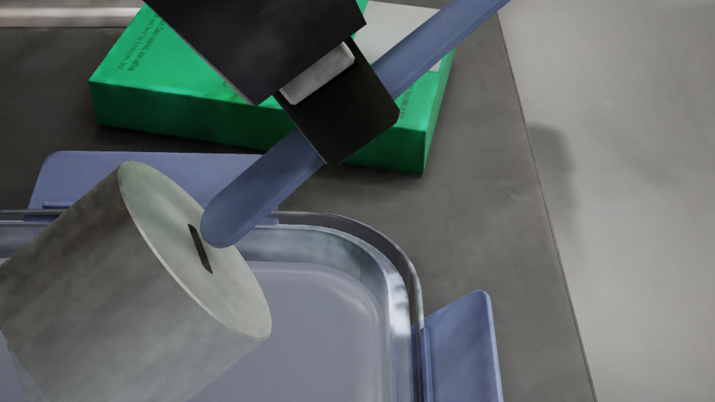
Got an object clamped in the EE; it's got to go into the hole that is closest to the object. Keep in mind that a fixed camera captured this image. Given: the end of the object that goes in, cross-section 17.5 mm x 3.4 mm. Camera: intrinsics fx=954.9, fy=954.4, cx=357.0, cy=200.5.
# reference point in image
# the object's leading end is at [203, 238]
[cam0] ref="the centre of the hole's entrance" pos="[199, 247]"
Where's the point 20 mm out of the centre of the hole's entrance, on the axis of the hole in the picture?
[261, 198]
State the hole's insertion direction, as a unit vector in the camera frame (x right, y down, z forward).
[-0.78, 0.62, 0.13]
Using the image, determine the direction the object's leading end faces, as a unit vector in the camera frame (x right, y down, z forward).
[-0.76, 0.64, 0.08]
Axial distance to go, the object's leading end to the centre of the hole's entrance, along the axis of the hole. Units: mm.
3 mm
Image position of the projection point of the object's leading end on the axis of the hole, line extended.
[207, 241]
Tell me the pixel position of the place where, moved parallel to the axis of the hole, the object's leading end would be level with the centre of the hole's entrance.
[195, 244]
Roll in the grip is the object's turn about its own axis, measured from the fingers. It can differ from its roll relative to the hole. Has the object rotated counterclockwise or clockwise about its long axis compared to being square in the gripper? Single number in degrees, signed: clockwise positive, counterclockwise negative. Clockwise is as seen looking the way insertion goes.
0
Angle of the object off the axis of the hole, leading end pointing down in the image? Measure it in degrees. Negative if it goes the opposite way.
+1
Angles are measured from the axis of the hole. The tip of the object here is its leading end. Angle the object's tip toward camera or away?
away
